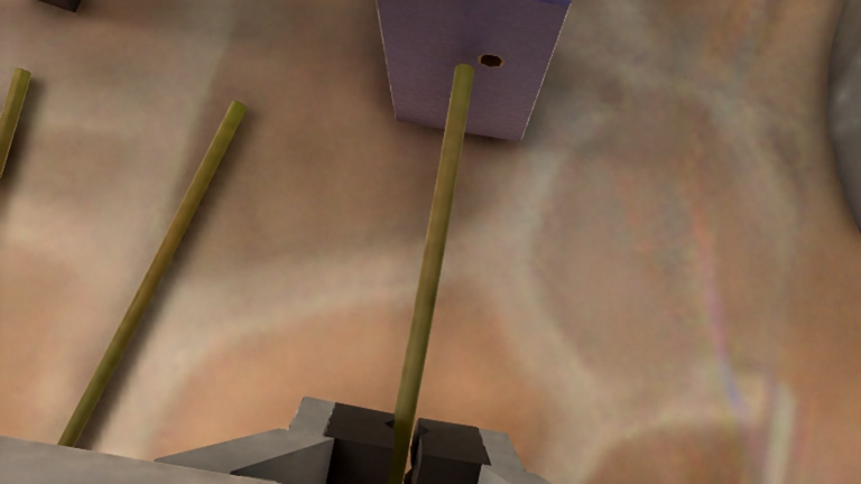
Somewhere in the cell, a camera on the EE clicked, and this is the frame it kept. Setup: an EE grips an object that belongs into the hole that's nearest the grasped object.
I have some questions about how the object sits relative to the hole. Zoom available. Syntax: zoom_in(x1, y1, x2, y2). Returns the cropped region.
zoom_in(350, 0, 570, 220)
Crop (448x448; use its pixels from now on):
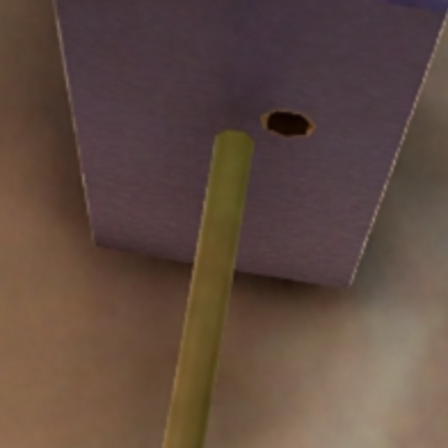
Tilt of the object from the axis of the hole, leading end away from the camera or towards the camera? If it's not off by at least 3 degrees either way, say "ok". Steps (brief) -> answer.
Leading end at x=234, y=140
20 mm back along its center line: x=201, y=326
If it were straight, that would be at x=198, y=333
The difference has a component of 6.5 px towards the camera
At about 3.61 px/mm, that's 6.5 / 3.61 = 1.8 mm
Its back end leans asin(1.8 / 20) = 5° that way, so its leading end points away from the camera
Final answer: Away
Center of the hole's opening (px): x=287, y=124
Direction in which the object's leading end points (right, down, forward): [0.17, -0.94, 0.29]
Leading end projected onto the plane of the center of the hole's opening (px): x=240, y=113
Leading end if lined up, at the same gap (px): x=282, y=151
